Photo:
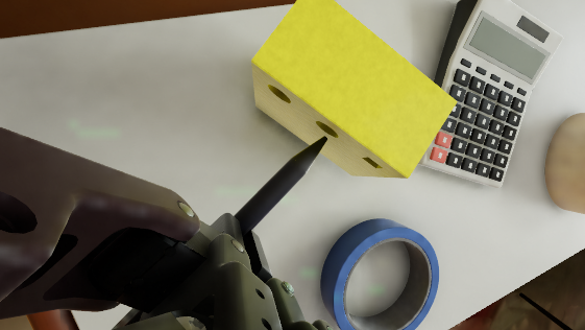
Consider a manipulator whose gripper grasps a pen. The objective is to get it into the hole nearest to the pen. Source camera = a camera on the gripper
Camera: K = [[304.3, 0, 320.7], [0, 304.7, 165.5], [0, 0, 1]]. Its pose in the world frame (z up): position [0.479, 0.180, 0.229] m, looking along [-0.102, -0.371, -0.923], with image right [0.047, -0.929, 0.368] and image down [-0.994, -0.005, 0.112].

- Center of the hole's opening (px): (327, 129)
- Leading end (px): (325, 137)
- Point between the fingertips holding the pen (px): (223, 241)
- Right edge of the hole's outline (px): (338, 137)
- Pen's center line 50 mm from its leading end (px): (249, 216)
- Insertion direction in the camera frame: [0.56, -0.82, 0.12]
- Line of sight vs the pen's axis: 70 degrees
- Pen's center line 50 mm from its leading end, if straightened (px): (264, 226)
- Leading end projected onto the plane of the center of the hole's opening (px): (328, 133)
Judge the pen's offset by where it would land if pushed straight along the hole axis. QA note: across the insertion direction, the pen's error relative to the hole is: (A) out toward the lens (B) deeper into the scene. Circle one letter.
B
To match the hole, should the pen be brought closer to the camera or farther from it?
Closer
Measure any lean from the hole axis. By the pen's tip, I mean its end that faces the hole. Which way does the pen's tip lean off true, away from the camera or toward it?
Away
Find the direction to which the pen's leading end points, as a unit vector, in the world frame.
[0.70, -0.71, -0.08]
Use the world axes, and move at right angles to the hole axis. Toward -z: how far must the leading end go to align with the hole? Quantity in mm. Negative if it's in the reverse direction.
-4.7
